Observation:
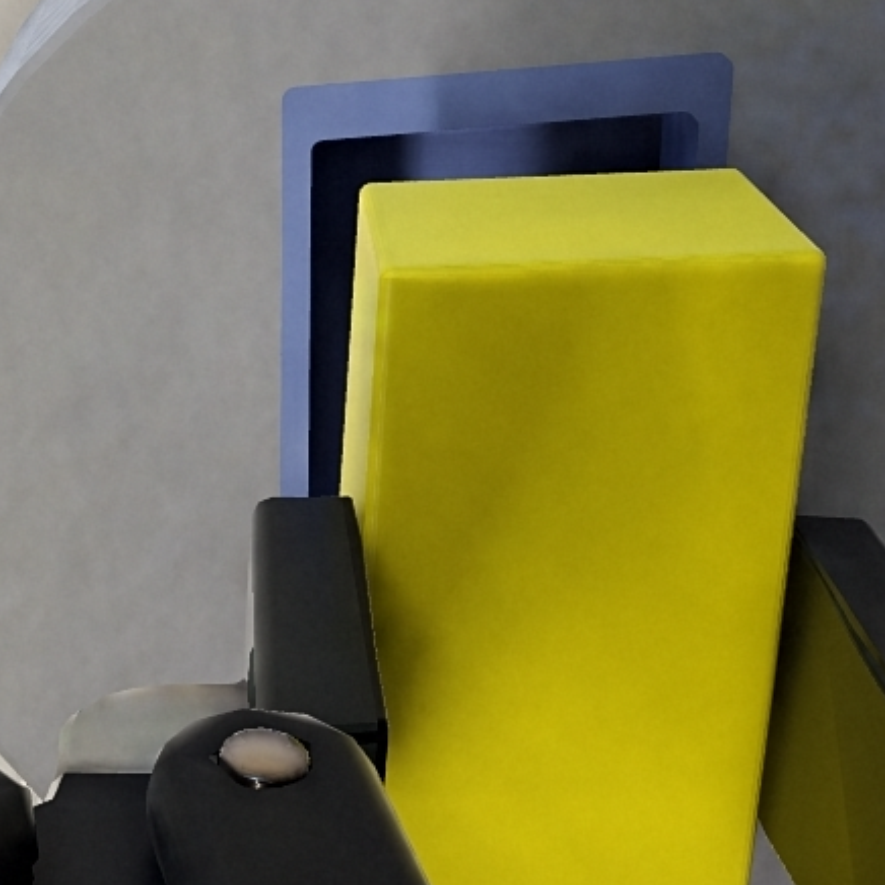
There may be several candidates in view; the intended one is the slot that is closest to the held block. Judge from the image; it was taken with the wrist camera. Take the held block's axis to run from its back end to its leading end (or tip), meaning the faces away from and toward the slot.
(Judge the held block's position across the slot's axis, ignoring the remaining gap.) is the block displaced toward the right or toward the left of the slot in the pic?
toward the right
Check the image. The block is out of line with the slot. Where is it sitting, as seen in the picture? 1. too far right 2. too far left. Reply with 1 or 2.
1
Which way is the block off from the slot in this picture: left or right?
right
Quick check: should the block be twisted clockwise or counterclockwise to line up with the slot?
counterclockwise
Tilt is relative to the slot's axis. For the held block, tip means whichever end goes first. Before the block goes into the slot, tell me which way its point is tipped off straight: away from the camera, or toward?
Away
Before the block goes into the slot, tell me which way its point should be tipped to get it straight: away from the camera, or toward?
Toward
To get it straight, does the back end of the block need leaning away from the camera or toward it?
Away from the camera
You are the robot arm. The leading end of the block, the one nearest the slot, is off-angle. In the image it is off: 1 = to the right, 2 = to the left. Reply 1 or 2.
2
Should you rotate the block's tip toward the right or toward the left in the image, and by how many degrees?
Toward the right, 3°
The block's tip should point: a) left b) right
b
